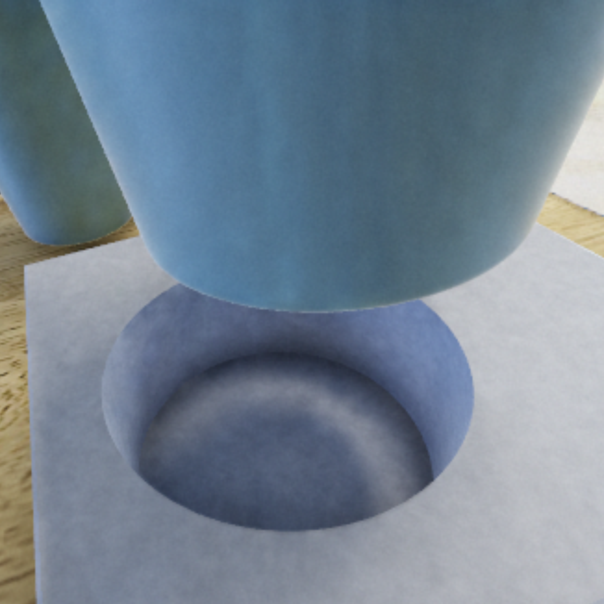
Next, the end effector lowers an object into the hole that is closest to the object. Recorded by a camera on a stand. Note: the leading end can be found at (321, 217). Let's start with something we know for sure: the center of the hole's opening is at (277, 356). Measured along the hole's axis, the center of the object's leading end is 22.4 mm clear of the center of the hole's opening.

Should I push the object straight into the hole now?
Not yet. Swing the object's back end 3° right and 4° to the near side, pivoting on its leading end. Shift the object 6.6 mm left and 7.4 mm to the near side. Then guide it straight in.
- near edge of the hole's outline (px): (266, 530)
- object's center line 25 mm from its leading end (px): (320, 18)
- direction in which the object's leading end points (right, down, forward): [0.15, 0.79, 0.60]
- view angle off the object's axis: 65°
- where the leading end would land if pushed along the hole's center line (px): (315, 328)
